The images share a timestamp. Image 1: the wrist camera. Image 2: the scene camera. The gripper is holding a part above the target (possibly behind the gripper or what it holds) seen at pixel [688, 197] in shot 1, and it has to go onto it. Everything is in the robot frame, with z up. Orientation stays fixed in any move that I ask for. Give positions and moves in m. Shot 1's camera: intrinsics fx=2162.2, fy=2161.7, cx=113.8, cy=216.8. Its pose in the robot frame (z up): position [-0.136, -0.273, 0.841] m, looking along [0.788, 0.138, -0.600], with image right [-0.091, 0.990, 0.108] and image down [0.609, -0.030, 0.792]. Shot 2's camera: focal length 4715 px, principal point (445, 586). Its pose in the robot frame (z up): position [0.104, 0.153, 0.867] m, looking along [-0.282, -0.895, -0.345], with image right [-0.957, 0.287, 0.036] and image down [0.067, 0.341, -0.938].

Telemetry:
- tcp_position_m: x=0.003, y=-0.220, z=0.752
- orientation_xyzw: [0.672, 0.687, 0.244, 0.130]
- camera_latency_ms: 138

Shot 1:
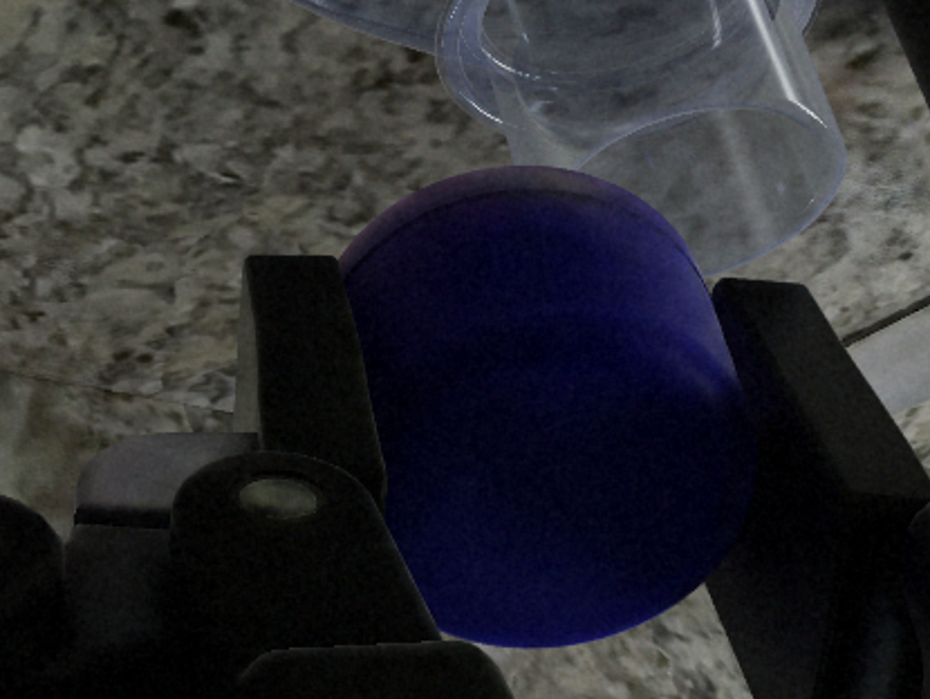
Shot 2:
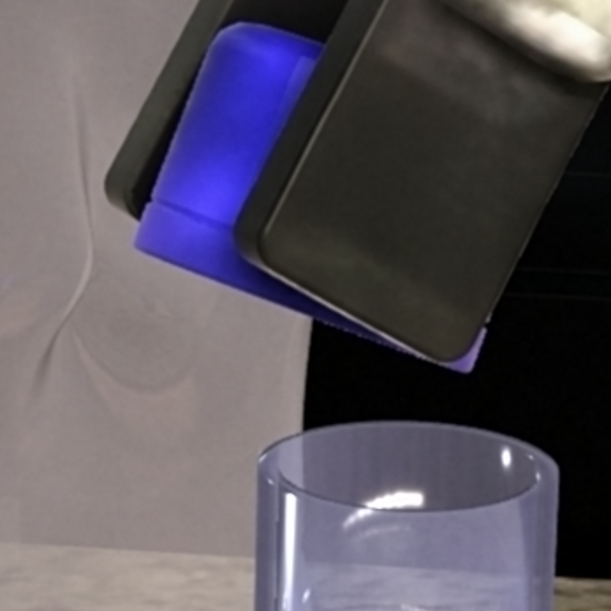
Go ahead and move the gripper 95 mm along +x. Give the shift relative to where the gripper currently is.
x=0.095, y=0.000, z=0.000
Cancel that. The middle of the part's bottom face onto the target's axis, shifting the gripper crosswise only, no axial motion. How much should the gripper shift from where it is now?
x=-0.005, y=0.016, z=0.000
